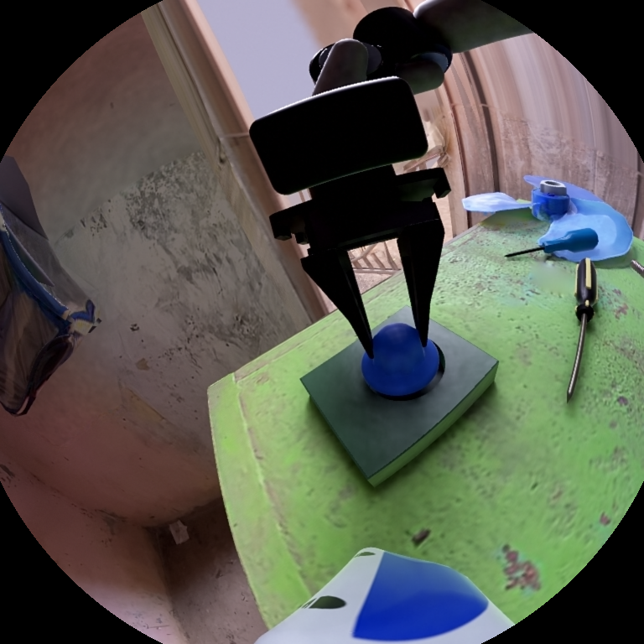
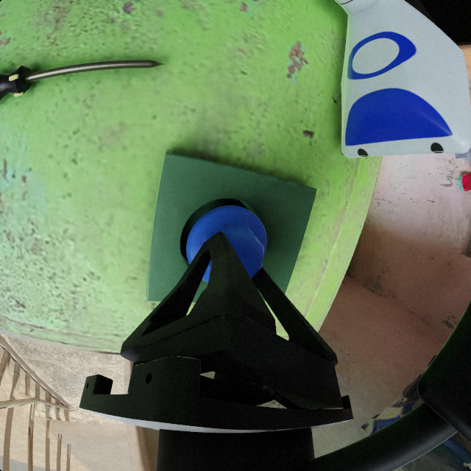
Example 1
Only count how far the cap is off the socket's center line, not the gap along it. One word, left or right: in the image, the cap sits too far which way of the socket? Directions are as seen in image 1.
left
